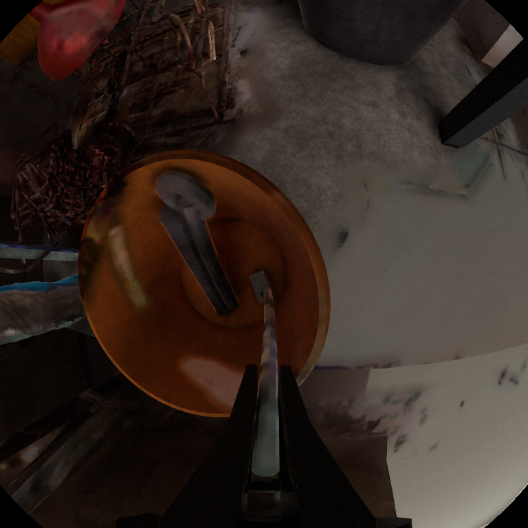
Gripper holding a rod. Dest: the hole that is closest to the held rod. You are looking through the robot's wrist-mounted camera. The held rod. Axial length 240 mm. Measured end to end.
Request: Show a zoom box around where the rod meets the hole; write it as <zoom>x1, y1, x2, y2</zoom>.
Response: <zoom>230, 240, 330, 340</zoom>
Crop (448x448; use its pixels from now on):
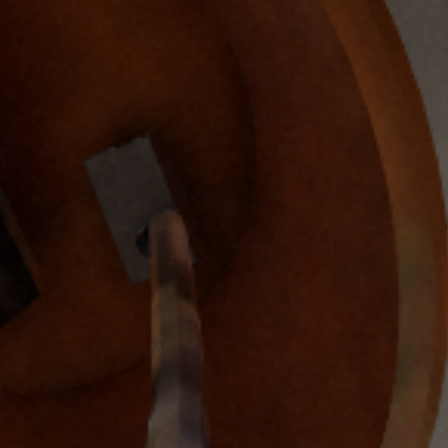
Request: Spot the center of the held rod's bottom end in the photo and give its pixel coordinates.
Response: (167, 226)
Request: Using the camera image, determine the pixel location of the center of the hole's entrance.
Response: (155, 241)
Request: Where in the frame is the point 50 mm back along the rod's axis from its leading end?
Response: (166, 285)
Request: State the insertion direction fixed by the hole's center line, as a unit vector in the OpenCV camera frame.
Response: [0.14, -0.05, 0.99]
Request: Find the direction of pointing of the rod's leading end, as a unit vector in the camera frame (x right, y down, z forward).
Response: [0.02, -0.17, 0.98]
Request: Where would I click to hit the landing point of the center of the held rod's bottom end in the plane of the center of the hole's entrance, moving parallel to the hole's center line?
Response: (169, 224)
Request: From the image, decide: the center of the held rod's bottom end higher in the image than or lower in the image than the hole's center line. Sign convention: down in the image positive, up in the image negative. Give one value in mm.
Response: -5.1
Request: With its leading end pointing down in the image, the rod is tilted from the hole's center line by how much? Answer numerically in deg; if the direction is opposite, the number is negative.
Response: -7
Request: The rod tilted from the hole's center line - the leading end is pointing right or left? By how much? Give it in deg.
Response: left, 7°
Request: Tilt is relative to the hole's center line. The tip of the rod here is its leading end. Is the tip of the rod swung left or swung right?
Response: It's swung left.
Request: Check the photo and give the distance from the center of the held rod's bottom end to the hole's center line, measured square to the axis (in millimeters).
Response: 6.5 mm
